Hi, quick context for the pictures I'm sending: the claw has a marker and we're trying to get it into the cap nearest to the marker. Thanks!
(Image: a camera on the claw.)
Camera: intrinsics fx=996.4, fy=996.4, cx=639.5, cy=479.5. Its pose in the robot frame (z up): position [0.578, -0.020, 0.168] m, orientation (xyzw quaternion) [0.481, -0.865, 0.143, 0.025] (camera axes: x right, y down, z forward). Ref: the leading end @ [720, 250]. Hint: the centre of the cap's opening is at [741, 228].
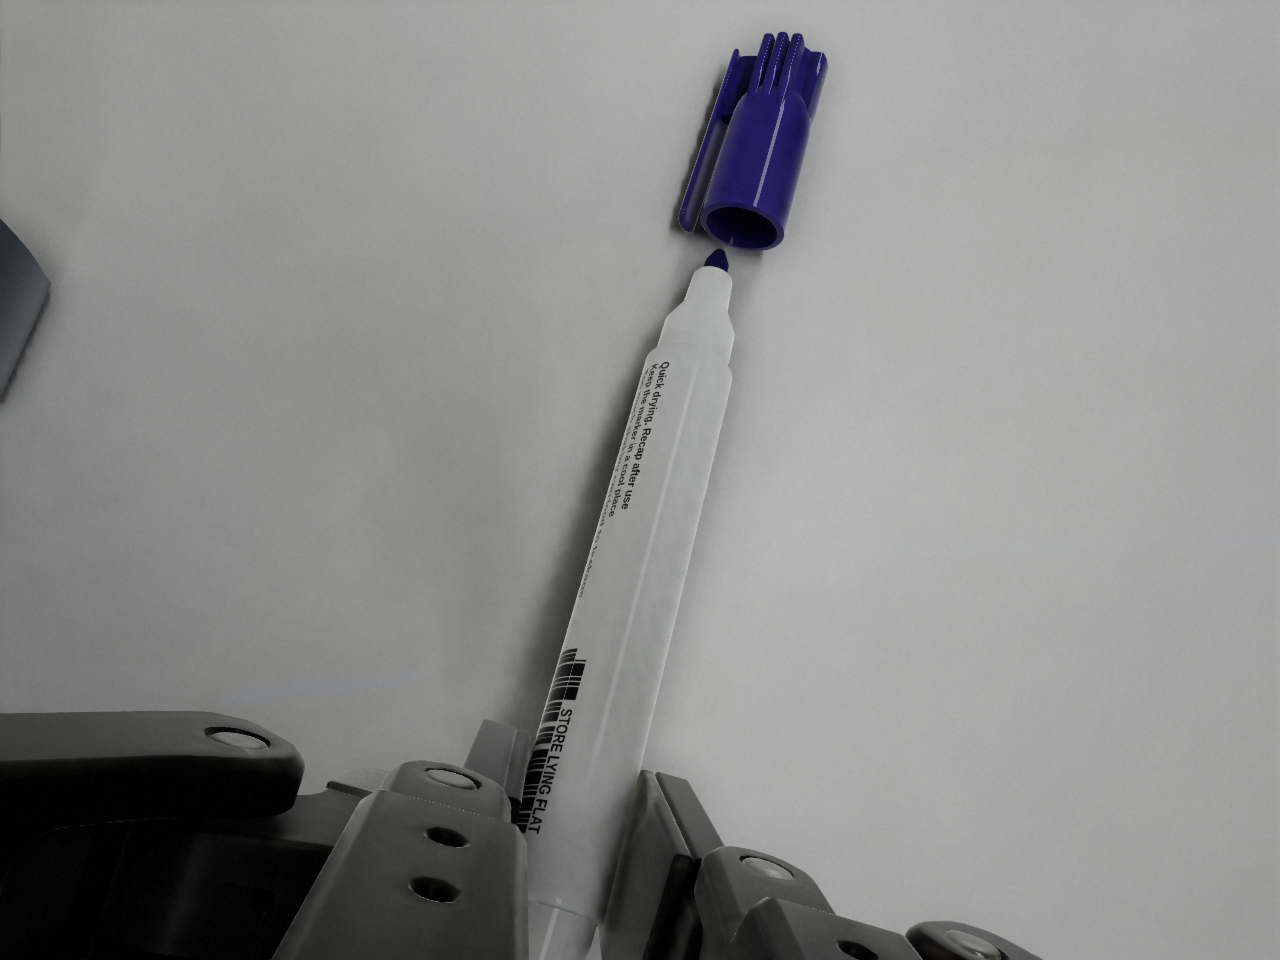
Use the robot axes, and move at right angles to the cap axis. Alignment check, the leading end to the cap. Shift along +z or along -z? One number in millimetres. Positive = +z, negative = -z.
2.9
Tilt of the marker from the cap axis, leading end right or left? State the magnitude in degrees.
left, 1 deg
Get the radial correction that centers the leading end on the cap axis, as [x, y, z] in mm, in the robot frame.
[-1.7, -1.4, 2.9]
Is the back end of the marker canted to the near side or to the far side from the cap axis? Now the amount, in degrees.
near side, 15 deg
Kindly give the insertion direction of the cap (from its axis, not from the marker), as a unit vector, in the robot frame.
[0.65, -0.76, 0.00]
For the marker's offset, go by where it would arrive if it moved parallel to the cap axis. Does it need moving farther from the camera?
No.
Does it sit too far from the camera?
Yes.
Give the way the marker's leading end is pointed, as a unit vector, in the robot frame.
[0.62, -0.74, -0.25]
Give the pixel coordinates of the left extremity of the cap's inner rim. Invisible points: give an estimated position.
[706, 218]
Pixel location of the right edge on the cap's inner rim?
[776, 238]
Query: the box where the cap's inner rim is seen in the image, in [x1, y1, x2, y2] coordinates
[706, 207, 777, 248]
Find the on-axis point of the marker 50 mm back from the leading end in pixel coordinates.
[660, 477]
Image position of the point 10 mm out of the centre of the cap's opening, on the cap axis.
[727, 276]
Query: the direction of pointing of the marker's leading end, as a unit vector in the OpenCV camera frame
[0.23, -0.83, 0.50]
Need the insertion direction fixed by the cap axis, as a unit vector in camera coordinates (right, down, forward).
[0.27, -0.93, 0.26]
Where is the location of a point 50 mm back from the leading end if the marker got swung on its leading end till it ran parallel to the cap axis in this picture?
[646, 504]
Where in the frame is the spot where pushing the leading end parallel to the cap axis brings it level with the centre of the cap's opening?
[726, 231]
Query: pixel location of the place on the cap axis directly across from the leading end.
[736, 247]
